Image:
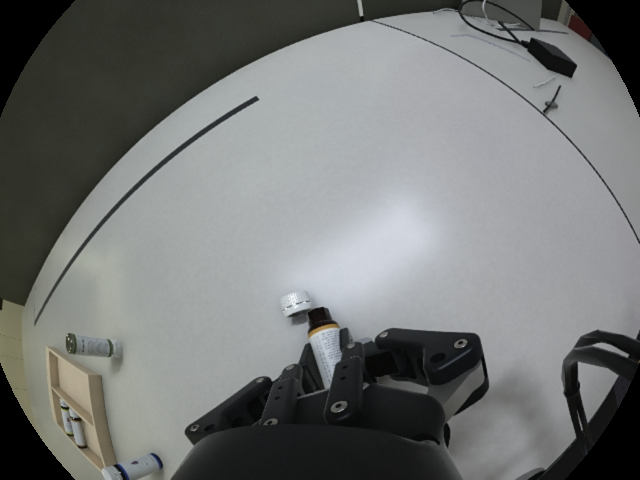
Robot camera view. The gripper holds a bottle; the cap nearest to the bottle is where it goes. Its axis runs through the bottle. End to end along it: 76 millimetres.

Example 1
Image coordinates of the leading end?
(317, 312)
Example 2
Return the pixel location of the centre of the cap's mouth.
(299, 313)
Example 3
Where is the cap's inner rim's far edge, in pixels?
(300, 314)
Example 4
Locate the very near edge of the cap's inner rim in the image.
(298, 311)
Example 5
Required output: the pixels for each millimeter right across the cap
1.3
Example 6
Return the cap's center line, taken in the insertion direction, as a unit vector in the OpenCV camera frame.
[-0.34, -0.85, 0.41]
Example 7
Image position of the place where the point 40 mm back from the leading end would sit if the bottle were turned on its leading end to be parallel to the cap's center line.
(335, 361)
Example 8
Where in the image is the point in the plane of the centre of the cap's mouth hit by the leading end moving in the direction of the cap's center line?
(315, 308)
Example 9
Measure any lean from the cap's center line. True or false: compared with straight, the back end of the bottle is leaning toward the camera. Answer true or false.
true
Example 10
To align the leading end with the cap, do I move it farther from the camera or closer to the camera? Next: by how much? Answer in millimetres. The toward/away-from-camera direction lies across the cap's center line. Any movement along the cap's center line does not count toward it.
Hard to tell from this view: somewhere between 7 mm closer and 12 mm farther. A closer look or another angle would help.
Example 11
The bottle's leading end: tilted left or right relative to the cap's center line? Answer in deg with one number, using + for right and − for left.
2
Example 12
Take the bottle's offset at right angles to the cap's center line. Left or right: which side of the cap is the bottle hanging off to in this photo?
right
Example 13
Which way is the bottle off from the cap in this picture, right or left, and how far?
Right, 13 mm
